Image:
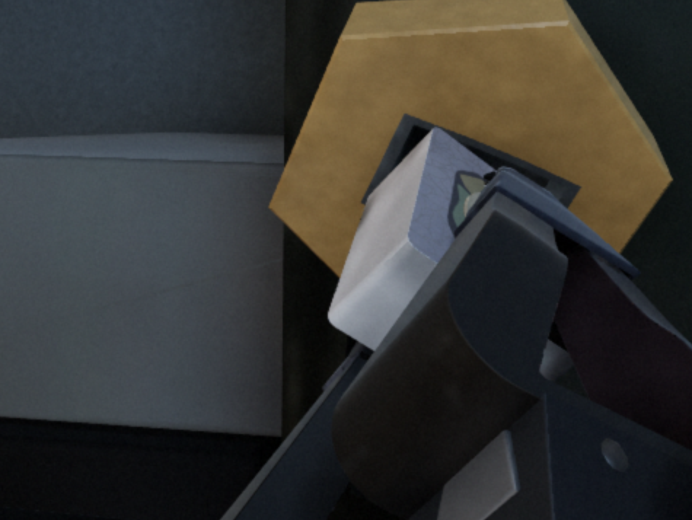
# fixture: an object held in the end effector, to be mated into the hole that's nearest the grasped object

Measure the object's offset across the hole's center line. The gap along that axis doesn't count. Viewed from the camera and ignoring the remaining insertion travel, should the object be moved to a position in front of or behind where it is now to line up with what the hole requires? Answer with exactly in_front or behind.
behind

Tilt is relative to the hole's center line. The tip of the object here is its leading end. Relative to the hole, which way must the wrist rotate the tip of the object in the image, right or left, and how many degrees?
Left, 3 degrees

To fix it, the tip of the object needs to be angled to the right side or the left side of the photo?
It needs to be angled to the left side.

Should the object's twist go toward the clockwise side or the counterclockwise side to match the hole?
counterclockwise

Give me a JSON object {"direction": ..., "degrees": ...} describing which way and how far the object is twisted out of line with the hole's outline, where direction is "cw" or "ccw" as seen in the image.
{"direction": "cw", "degrees": 15}
